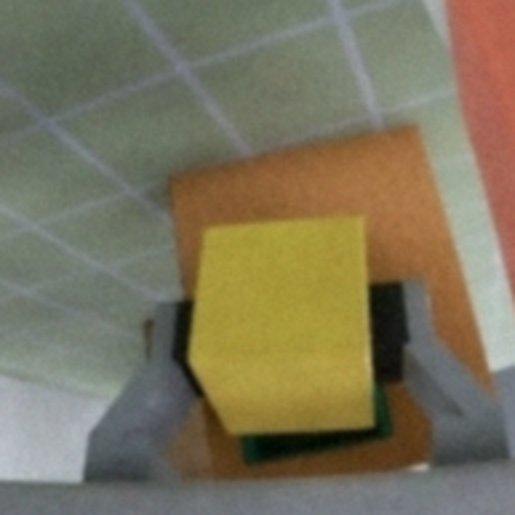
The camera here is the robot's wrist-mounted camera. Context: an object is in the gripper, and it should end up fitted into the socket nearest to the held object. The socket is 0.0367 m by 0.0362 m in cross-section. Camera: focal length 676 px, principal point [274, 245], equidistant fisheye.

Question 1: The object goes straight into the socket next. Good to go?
Not yet. Swing the object's tail end 3 degrees to the right and 17 degrees toward the bottom of the picture, pivoting on its leading end. Twist it 10 degrees anticlockwise, as seen from its tail end. Then guide it straight in.

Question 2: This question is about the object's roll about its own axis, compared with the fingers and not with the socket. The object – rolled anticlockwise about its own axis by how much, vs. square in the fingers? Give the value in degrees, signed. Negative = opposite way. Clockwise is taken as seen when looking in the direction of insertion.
-1

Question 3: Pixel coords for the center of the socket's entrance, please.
[305, 380]

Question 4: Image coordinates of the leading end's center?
[301, 368]

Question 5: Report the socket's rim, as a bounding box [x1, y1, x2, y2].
[226, 302, 388, 460]

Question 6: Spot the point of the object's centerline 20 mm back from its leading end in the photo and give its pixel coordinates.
[290, 325]

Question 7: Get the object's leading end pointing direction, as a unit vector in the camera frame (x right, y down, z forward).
[0.15, 0.61, 0.78]

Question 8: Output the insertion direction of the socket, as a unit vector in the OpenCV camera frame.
[0.10, 0.36, 0.93]

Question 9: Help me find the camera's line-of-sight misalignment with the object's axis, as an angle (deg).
28

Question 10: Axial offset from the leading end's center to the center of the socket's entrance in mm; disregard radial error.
Can't tell exactly when looking along the axis: roughly 2 to 21 mm. A side view would settle it.

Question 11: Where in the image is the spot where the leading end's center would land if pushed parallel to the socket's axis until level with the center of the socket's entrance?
[305, 380]
